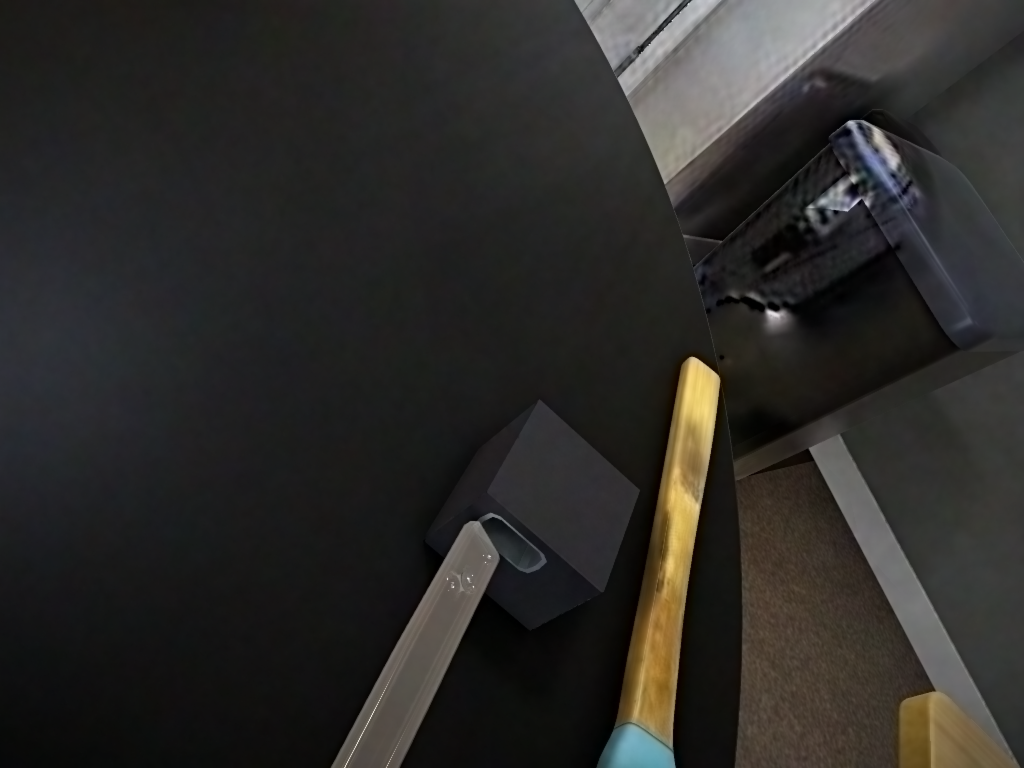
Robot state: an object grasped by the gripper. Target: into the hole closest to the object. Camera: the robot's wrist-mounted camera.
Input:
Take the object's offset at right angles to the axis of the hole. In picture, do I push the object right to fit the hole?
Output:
Yes
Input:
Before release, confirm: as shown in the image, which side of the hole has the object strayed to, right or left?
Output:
Left
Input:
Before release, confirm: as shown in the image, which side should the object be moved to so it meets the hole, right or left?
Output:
Right
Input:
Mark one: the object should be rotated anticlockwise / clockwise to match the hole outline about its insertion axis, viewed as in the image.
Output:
anticlockwise
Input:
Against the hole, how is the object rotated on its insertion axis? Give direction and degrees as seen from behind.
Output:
Clockwise 21°
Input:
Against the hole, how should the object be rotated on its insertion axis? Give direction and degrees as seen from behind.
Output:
Anticlockwise 21°
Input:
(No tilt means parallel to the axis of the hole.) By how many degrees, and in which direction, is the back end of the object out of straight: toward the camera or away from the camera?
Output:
7°, toward the camera
